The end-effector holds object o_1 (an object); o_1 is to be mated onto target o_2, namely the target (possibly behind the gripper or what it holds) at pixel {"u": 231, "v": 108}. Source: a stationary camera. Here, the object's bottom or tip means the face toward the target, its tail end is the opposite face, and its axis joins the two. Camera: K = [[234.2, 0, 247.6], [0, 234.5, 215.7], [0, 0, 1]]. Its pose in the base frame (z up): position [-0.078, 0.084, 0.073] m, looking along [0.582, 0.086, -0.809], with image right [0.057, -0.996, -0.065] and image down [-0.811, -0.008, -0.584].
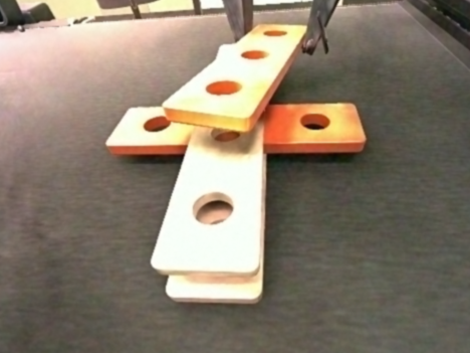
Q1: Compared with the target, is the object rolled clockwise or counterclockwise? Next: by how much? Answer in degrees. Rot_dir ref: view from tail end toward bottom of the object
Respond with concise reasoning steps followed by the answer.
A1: Across its bottom, its midline runs from (225, 65) to (288, 69)
Matched to the target, that would run from (223, 68) to (289, 66)
So it's rolled about 15° clockwise
=> 15° clockwise
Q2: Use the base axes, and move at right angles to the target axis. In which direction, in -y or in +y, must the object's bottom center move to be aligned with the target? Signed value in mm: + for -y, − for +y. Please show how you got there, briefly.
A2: Move right ≈ -12.4 mm, along [0.10, -0.99, 0.00]
Move away from the camera ≈ -18.8 mm, along [0.99, 0.10, 0.00]
y: -12.4 × -0.99 + -18.8 × 0.1 = 10.4 mm
=> -10.4
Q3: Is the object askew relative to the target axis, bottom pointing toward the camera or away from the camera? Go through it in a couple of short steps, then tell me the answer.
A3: If it were straight, the object would be seen about 68° from end-on
It's seen about 73° from end-on
Its tail end leans 73 - 68 = 5° away from the camera, so its bottom points toward the camera
=> Toward
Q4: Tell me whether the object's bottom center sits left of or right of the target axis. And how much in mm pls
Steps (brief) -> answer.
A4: Bottom at (256, 67), target at (231, 108)
Gap along the axis ≈ 7.8 mm
Pushed straight on, it lands at (256, 85)
Its miss has a component of 27.0 px right
Scale that way ≈ 2.19 px/mm
Offset = 27.0 / 2.19 = 12.3 mm
=> 12.3 mm right
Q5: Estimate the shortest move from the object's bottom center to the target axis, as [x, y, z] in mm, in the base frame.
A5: [-20.0, 10.3, 0.0]
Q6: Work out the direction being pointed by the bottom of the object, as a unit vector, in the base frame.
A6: [-0.08, 0.02, -1.00]
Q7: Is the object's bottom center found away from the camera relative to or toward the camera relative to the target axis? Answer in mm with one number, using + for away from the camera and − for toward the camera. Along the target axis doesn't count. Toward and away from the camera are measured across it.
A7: 18.8
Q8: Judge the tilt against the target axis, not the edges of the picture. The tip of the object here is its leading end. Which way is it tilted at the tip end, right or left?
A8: left
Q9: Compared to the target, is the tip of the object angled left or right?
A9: Left.
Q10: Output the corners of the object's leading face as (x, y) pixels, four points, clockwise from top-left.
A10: (163, 121), (259, 34), (308, 36), (250, 134)
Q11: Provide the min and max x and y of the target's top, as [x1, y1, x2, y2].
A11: [145, 41, 266, 273]
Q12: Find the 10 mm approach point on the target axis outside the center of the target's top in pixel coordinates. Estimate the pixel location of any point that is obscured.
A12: (228, 84)
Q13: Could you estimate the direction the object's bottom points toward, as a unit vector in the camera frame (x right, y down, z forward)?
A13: [0.04, 0.65, 0.76]
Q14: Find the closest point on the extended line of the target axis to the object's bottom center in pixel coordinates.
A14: (229, 90)
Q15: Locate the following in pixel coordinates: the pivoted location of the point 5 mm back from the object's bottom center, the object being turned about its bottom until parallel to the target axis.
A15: (255, 54)
